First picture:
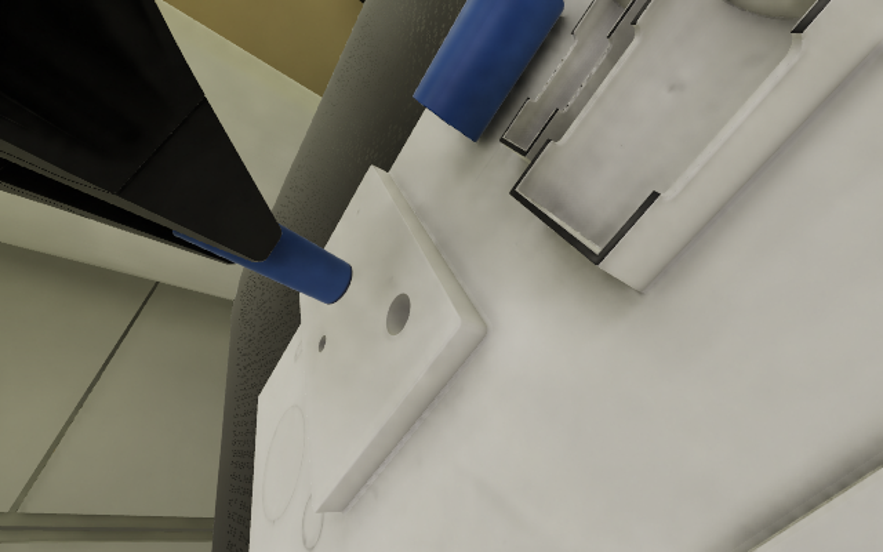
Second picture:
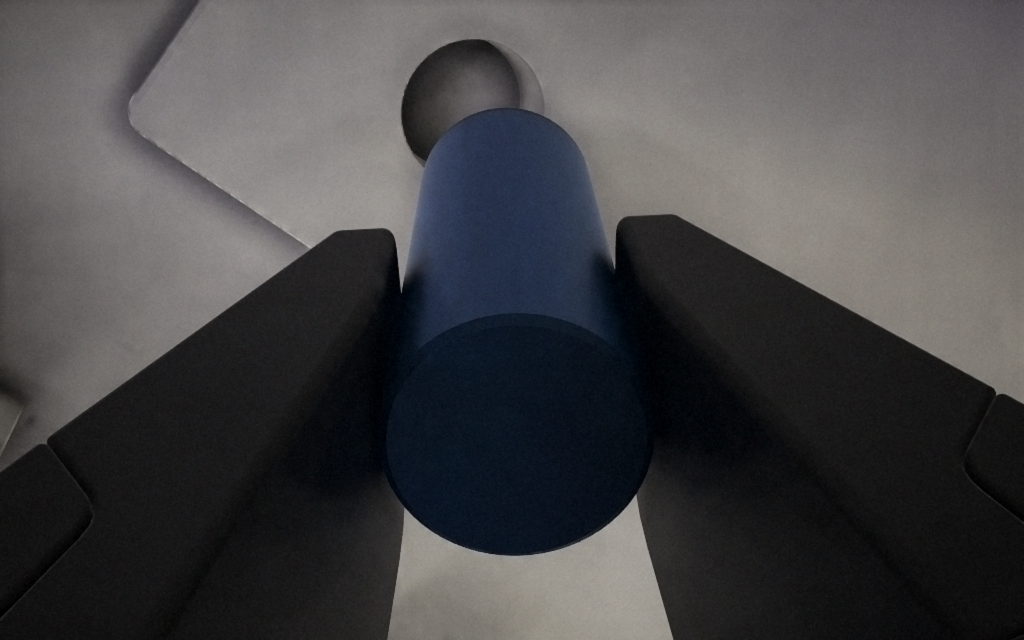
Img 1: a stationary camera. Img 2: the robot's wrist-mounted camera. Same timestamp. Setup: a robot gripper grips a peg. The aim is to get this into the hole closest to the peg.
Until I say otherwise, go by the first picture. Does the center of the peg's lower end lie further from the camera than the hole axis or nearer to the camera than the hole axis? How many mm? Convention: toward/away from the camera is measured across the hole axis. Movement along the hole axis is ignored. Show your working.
The first picture: leading end at [338, 283], hole at [397, 314]
The second picture: leading end at [505, 189], hole at [474, 113]
Let g be the gap along the axis, d the offset away from the first picture's camera, and s the offset downward in the first picture
s ≈ -4.1 mm
In the first picture it looks 22.8 mm out along the axis: 0.87 g + 0.49 d + 0.01 s = 22.8
In the second picture it looks 6.4 mm out along the axis: 0.22 g + 0.86 d - 0.46 s = 6.4
Solving: g = 27.2 mm, d = -1.7 mm
Answer: Nearer, 1.7 mm
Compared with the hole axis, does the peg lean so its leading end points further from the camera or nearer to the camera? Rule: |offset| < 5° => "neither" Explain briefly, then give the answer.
Leading end at [338, 283]
20 mm back along its center line: [286, 257]
If it were straight, that would be at [279, 265]
The difference has a component of 2.5 px nearer to the camera
At about 0.7 px/mm, that's 2.5 / 0.7 = 3.6 mm
Its tail end leans asin(3.6 / 20) = 10° that way, so its leading end points further from the camera
Answer: Further
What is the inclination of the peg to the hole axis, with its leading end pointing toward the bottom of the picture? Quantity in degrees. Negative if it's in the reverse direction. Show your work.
Leading end at [338, 283]
20 mm back along its center line: [286, 257]
If it were straight, that would be at [279, 265]
The difference has a component of 9.0 px toward the top of the picture
At about 3.2 px/mm, that's 9.0 / 3.2 = 2.8 mm
Its tail end leans asin(2.8 / 20) = 8° that way, so its leading end points toward the bottom of the picture
Answer: 8
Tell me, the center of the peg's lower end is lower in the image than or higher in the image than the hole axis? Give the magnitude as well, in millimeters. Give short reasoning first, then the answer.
Leading end at [338, 283], hole at [397, 314]
Gap along the axis ≈ 27.2 mm
Pushed straight in, it lands at [402, 304]
Its miss has a component of 10.5 px toward the top of the picture
Scale that way ≈ 2.58 px/mm
Offset = 10.5 / 2.58 = 4.1 mm
Answer: Higher, 4.1 mm
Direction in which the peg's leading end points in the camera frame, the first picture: [0.61, 0.42, 0.67]
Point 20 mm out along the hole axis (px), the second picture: [510, 137]
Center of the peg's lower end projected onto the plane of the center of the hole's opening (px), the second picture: [457, 147]
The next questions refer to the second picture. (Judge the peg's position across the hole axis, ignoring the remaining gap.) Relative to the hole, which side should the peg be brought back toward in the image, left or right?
Right
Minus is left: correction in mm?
2.0 mm
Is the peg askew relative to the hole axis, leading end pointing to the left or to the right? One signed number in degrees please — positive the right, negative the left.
11
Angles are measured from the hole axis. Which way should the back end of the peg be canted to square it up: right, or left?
It should be canted right.
